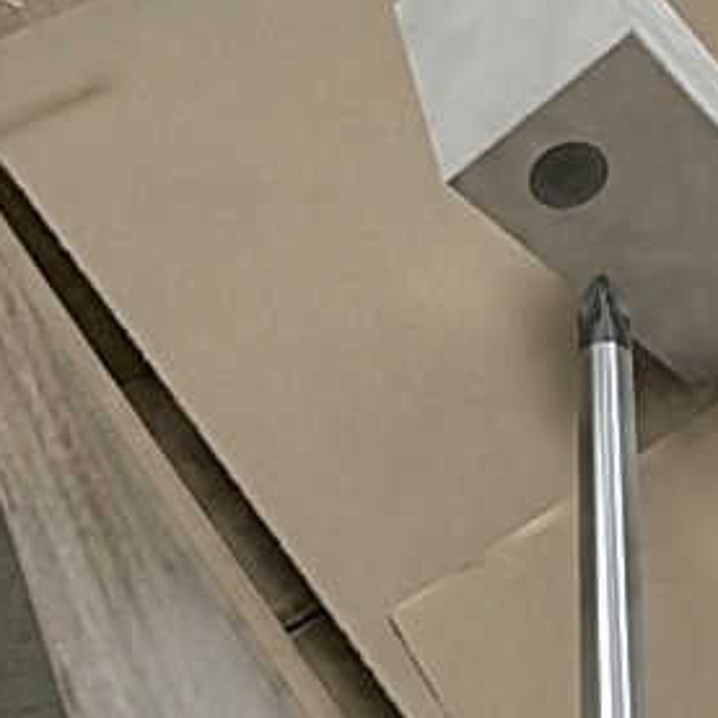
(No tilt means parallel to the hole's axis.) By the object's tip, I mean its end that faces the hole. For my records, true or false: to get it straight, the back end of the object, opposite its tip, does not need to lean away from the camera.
False
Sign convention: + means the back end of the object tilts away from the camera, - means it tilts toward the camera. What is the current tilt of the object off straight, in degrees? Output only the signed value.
-4
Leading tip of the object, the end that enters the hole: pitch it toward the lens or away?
Toward the lens
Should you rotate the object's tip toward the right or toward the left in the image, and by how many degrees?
Toward the left, 13°
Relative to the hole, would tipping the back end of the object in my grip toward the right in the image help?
Yes
